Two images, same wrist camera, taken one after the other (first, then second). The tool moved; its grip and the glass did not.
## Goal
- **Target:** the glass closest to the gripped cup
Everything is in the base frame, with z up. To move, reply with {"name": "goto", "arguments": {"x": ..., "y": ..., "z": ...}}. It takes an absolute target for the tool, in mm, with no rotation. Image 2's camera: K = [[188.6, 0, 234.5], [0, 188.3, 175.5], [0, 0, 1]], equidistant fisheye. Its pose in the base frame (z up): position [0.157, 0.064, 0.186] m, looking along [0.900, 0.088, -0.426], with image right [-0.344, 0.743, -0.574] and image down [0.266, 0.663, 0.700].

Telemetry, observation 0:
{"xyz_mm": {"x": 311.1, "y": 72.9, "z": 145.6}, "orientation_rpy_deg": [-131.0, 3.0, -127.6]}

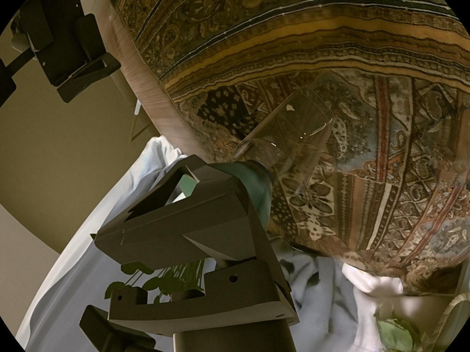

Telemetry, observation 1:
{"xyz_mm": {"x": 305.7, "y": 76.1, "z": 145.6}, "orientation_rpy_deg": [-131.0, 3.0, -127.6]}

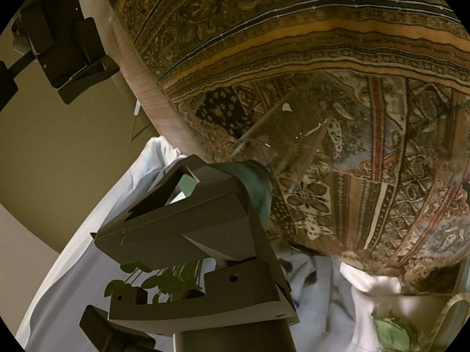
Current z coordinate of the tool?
145.6 mm
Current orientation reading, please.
[-131.0, 3.0, -127.6]
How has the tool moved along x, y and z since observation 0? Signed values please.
{"x": -5.4, "y": 3.2, "z": 0.0}
